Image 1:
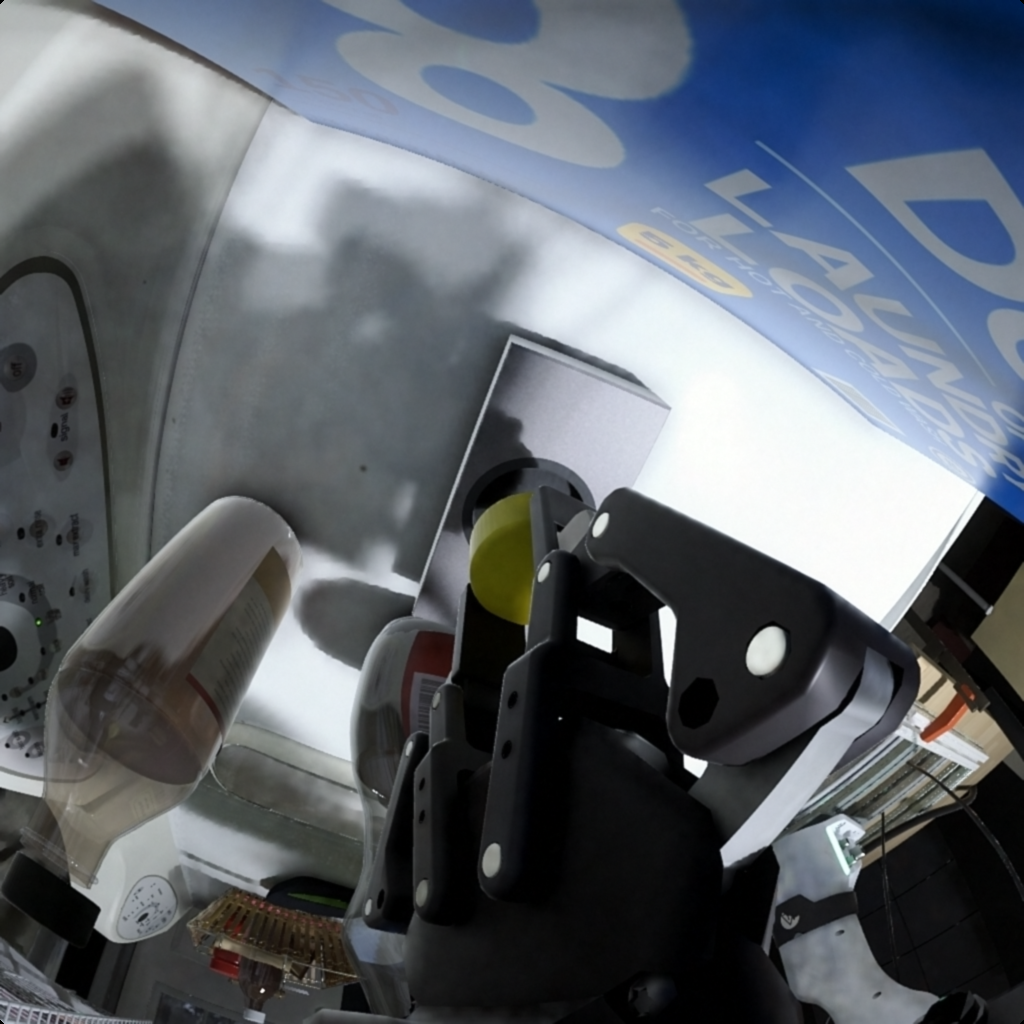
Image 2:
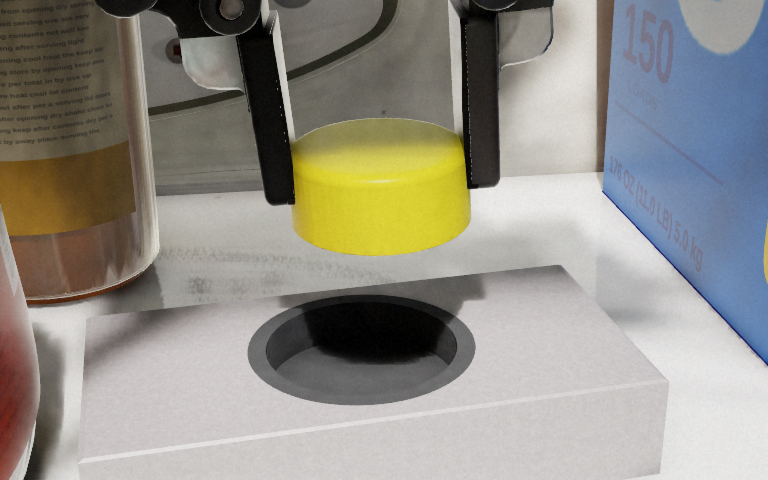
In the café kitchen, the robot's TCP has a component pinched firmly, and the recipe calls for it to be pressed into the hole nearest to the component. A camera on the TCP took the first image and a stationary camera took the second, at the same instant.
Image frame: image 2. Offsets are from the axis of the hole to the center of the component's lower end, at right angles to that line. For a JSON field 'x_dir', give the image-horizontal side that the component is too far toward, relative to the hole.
right

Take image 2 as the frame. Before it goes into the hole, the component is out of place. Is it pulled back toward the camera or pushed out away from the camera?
Pushed out

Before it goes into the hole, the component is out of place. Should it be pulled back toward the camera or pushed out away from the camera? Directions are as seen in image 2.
Pulled back

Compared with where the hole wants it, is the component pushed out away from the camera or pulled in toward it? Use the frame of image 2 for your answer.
Pushed out

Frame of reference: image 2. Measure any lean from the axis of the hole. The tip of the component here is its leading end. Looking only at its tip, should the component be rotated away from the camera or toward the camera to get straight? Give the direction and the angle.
Toward the camera, 2.1°

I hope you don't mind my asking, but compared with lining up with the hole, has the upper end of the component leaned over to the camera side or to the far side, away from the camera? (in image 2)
Camera side
